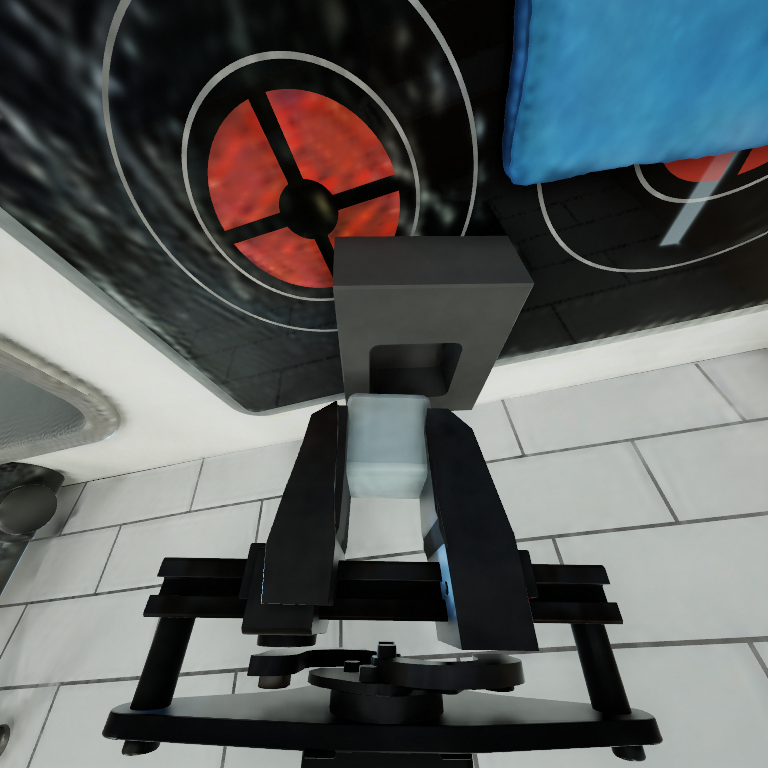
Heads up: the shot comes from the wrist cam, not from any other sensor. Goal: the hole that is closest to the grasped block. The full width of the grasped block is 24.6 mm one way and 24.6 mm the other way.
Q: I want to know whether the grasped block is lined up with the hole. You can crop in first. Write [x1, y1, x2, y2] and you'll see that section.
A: [250, 320, 490, 560]
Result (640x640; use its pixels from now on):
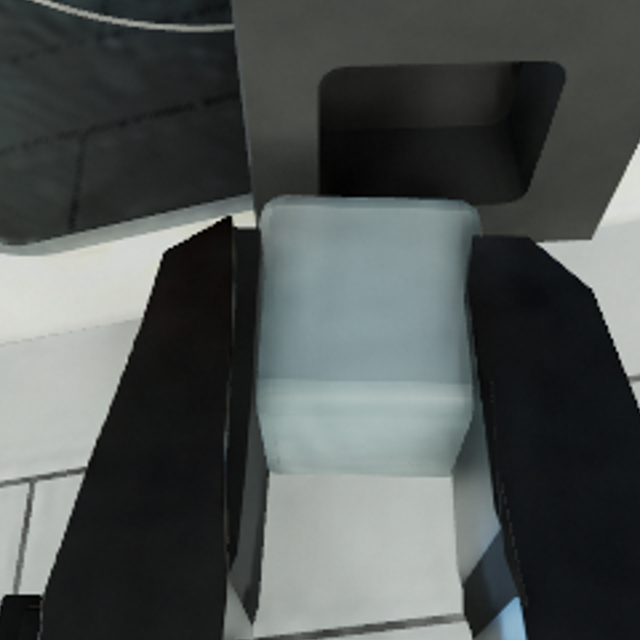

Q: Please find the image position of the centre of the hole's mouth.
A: (433, 143)

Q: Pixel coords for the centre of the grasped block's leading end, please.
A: (367, 246)

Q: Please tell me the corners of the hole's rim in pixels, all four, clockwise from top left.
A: (318, 67), (573, 60), (523, 203), (318, 211)

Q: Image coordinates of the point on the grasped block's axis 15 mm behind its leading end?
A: (366, 361)

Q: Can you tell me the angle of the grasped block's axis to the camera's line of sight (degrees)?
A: 59.3

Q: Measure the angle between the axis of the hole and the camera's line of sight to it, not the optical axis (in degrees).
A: 52.7

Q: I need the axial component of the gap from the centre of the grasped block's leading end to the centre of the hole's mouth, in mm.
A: 14

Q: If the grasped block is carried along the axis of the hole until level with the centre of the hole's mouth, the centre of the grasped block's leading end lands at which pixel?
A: (359, 157)

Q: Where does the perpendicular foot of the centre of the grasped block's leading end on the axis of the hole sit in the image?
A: (447, 231)

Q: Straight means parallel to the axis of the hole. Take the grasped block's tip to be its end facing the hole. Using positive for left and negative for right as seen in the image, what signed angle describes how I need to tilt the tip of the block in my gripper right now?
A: 4.7°

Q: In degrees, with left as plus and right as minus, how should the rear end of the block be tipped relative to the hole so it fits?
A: -4.7°

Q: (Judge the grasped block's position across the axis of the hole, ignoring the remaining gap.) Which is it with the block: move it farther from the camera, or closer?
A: Move it closer to the camera, 1 mm.

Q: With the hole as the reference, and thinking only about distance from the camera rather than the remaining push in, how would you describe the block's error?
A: Further from the camera than the target

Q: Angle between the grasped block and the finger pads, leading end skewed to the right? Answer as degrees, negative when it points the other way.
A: -0.2
